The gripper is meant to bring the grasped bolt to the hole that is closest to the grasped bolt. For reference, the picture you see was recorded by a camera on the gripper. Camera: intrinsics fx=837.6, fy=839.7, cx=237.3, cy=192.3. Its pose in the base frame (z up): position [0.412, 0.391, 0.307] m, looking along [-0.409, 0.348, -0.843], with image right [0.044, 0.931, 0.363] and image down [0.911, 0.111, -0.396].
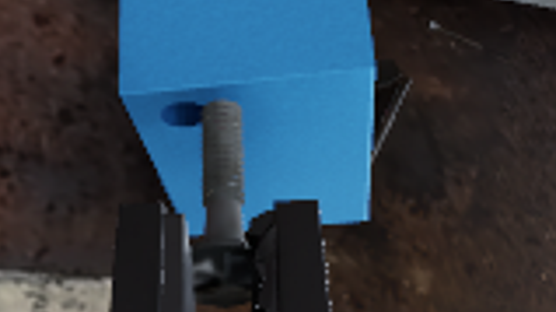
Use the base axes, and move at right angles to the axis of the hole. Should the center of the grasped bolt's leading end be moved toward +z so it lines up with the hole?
No
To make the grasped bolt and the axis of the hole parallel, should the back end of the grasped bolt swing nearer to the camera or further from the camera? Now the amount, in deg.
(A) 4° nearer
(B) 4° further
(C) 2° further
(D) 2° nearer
B
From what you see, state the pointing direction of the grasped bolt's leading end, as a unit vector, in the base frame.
[-1.00, 0.04, -0.05]
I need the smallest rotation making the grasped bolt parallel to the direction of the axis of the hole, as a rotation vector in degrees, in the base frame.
[0, 3, 2]
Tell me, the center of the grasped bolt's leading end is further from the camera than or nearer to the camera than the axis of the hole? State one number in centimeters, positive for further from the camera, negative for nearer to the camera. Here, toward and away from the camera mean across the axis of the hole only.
-0.42
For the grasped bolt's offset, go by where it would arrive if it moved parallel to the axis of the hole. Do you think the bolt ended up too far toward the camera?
Yes
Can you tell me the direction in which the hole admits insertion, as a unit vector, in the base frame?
[-1.00, 0.00, 0.00]
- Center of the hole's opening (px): [184, 115]
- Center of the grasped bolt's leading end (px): [221, 111]
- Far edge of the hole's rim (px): [185, 127]
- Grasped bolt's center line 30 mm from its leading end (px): [224, 257]
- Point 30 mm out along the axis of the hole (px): [187, 261]
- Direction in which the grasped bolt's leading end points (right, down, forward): [-0.02, -0.88, 0.47]
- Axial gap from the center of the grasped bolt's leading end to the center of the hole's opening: 0.18 cm
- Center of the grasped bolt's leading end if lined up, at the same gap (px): [184, 123]
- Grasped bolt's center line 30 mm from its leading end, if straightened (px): [228, 261]
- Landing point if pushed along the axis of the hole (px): [221, 103]
